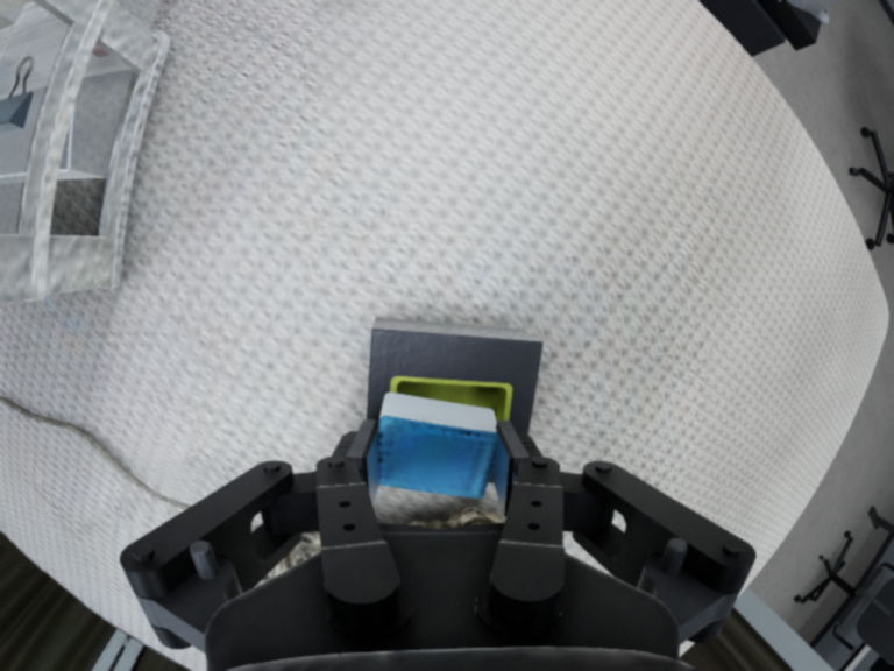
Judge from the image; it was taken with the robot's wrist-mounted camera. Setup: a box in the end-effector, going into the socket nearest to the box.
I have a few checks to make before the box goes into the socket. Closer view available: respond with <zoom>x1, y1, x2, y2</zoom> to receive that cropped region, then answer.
<zoom>250, 290, 530, 570</zoom>
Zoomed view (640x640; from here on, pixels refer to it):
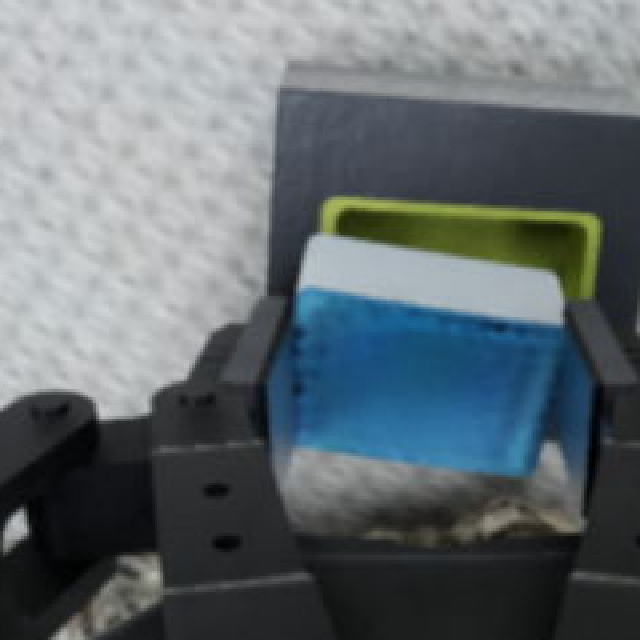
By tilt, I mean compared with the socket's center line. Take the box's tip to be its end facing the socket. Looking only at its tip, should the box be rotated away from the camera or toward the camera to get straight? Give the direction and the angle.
Away from the camera, 8°
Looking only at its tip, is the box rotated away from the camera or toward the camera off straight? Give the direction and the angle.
Toward the camera, 8°
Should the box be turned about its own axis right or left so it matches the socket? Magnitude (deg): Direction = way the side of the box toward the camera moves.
5° left
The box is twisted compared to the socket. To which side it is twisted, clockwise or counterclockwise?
Clockwise
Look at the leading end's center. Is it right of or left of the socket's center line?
Left
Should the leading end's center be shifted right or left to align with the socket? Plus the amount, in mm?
7.4 mm right
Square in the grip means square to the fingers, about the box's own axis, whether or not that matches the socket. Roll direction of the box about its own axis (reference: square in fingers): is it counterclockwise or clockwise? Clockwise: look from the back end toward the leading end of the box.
Clockwise
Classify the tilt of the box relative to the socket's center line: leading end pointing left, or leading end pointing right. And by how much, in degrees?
8° right
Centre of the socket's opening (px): [458, 304]
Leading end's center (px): [422, 326]
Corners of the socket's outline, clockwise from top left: [337, 207], [593, 222], [567, 389], [325, 382]
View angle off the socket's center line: 24°
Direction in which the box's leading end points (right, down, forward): [-0.03, -0.35, 0.94]
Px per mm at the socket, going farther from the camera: 4.8
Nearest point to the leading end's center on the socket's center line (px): [464, 320]
